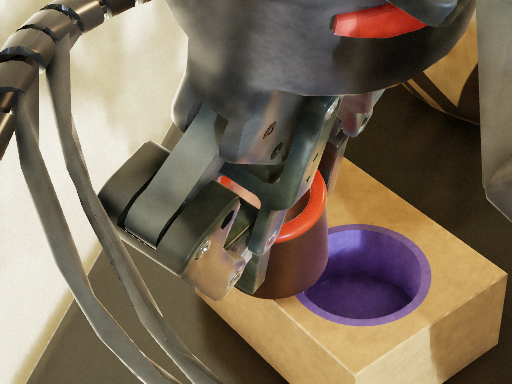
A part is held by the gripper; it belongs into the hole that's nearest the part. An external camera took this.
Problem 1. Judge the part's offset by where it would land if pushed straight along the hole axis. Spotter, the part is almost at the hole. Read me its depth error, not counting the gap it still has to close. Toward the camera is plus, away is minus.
-6 mm

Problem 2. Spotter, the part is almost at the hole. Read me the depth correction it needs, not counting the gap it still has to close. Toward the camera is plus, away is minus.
+6 mm

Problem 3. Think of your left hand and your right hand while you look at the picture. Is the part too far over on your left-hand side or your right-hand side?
It's too far over on the left-hand side.

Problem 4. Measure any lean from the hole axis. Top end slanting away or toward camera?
toward
